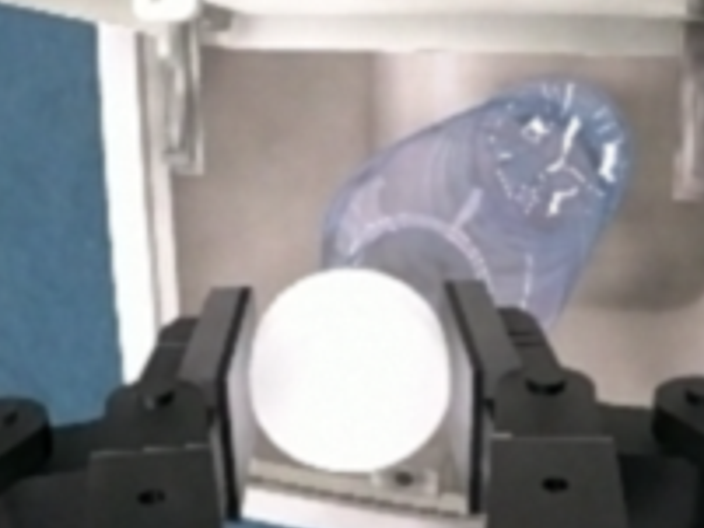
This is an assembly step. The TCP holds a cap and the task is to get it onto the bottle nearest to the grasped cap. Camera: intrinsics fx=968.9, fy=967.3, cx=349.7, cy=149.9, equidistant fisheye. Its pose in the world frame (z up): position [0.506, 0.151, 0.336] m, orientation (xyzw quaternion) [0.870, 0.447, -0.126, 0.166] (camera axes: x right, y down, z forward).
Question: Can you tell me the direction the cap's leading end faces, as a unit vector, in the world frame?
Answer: [-0.25, -0.29, -0.92]
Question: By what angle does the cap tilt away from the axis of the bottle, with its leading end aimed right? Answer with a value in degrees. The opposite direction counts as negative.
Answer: -22.3
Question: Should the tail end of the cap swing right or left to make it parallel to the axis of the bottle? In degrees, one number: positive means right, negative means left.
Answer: -22.3
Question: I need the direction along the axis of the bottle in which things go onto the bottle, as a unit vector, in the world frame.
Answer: [0.00, 0.00, -1.00]
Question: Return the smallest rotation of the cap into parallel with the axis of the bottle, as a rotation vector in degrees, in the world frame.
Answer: [17, -15, 0]
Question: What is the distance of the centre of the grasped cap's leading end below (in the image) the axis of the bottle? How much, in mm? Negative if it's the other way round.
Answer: 0.5
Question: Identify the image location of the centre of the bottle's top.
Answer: (414, 289)
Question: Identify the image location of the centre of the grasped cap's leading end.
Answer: (349, 359)
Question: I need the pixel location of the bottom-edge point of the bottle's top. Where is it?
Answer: (412, 362)
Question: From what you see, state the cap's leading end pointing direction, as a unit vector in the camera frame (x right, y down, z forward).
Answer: [-0.01, -0.21, 0.98]
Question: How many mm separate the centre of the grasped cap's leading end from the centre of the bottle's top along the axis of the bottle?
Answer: 35.3 mm
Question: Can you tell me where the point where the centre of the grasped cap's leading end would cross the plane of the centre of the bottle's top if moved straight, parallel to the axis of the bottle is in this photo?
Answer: (416, 292)
